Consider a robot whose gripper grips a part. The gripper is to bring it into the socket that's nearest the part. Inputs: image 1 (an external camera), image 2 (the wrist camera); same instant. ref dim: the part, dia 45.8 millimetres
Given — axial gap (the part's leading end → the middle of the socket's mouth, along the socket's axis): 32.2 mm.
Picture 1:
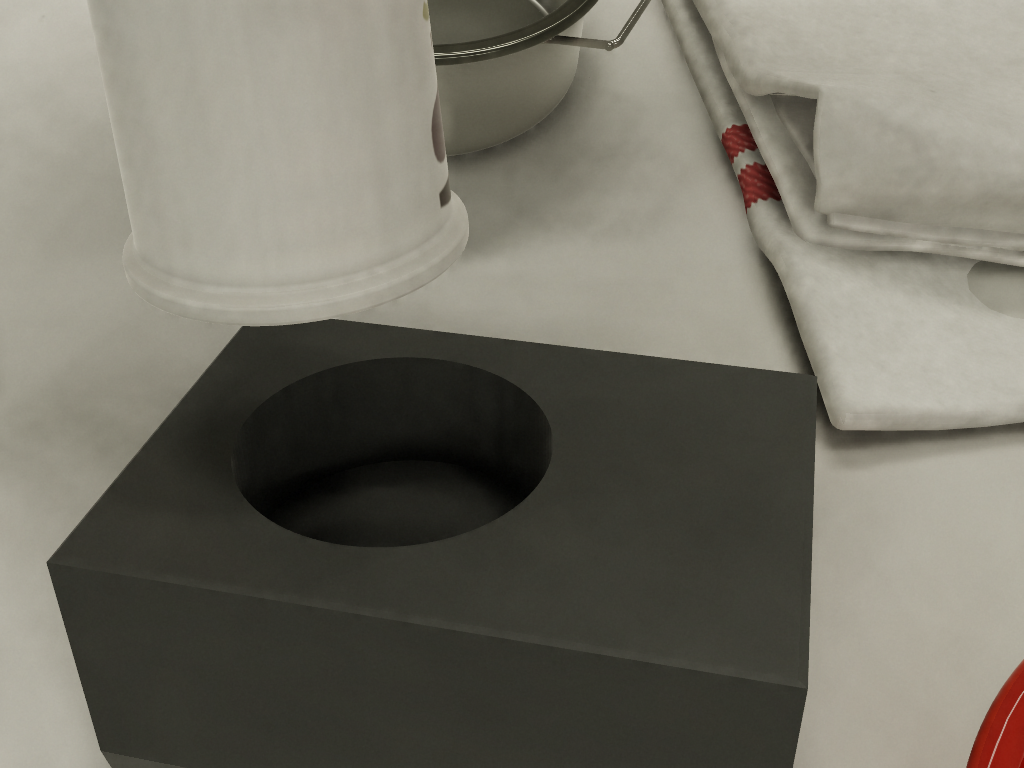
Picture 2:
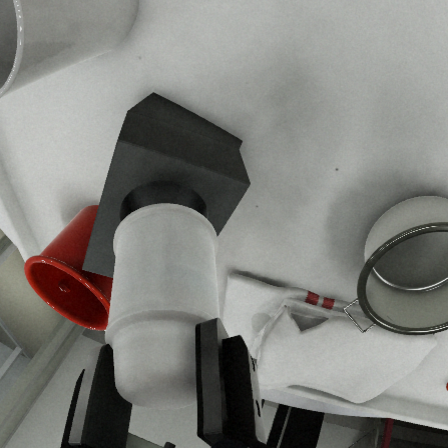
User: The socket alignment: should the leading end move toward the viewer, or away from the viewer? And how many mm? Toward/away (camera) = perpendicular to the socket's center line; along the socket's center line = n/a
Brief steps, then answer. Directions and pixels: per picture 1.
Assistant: Picture 1: leading end at (300, 245), socket at (393, 441)
Picture 2: leading end at (165, 245), socket at (163, 217)
Let g be the gap along the axis, d the offset away from picture 1's camera, and s the offset to the right in picture 1
s ≈ -10.6 mm
In picture 1 it looks 27.4 mm out along the axis: 0.81 g + 0.58 d + 0.02 s = 27.4
In picture 2 it looks 1.6 mm across the axis (right is positive): 1.0 d + 0.09 s = 1.6
Solving: g = 32.3 mm, d = 2.6 mm
Final answer: toward, 2.6 mm
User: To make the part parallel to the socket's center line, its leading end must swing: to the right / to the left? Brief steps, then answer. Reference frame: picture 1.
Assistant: Leading end at (300, 245)
30 mm back along its center line: (264, 21)
If it were straight, that would be at (275, 22)
The difference has a component of 11.0 px to the left
At about 8.35 px/mm, that's 11.0 / 8.35 = 1.3 mm
Its back end leans asin(1.3 / 30) = 2° that way, so its leading end points to the right
Final answer: left
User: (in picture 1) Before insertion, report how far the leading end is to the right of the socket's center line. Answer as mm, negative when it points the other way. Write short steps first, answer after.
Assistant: Leading end at (300, 245), socket at (393, 441)
Gap along the axis ≈ 32.2 mm
Pushed straight in, it lands at (321, 438)
Its miss has a component of 71.3 px to the left
Scale that way ≈ 6.74 px/mm
Offset = 71.3 / 6.74 = 10.6 mm
Final answer: -10.6
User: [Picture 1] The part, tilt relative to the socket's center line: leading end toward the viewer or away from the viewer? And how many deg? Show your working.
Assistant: If it were straight, the part would be seen about 64° from end-on
It's seen about 66° from end-on
Its back end leans 66 - 64 = 2° away from the viewer, so its leading end points toward the viewer
Final answer: toward, 2°
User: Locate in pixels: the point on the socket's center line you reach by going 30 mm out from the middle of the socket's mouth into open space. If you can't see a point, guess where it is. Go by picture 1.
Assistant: (380, 262)
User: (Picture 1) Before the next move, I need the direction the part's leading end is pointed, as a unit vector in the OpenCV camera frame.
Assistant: [0.05, 0.85, 0.53]
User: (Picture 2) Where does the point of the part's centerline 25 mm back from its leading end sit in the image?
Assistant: (164, 289)
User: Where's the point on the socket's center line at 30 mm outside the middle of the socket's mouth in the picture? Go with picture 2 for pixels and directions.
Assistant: (161, 258)
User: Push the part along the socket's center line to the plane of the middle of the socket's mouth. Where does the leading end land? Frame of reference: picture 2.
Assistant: (167, 201)
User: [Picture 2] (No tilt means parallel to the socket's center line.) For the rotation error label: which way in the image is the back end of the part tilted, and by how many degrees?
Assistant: Right, 2°
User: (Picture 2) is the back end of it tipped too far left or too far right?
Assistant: right
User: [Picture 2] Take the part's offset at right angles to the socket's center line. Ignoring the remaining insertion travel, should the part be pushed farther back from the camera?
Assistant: Yes.
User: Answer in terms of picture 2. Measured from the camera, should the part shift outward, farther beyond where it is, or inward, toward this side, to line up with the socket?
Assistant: Outward
